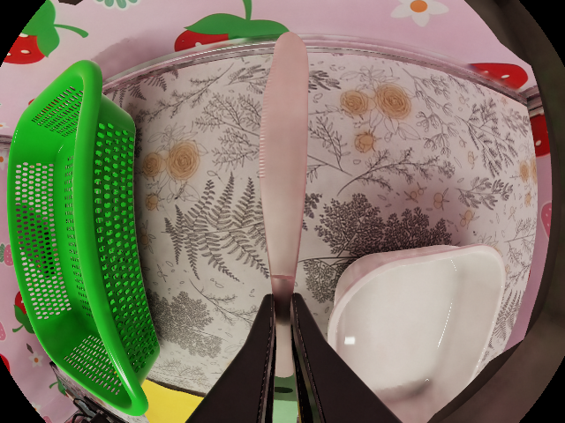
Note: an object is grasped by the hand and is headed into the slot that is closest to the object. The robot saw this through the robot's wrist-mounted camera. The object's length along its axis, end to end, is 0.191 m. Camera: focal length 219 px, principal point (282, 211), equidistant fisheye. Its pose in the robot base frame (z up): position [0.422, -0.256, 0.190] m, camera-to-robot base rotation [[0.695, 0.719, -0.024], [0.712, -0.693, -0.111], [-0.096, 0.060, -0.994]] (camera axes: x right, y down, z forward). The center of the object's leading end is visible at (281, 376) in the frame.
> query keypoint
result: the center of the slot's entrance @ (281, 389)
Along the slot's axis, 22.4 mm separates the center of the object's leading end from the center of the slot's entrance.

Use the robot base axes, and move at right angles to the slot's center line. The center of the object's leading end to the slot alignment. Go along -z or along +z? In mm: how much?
-z, 5 mm
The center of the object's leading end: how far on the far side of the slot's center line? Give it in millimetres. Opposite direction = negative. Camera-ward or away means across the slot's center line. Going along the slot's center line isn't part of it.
-5
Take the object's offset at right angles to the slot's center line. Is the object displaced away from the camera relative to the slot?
No
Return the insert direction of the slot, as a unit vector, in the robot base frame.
[0.70, -0.71, 0.00]
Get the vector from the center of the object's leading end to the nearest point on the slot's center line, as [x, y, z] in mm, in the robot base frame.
[-0.4, -0.4, -5.0]
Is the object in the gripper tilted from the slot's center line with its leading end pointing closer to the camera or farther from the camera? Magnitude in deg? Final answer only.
farther, 17.4°
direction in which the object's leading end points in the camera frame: [-0.01, 0.93, 0.36]
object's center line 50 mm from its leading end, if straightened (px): (283, 322)
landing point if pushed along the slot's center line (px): (281, 394)
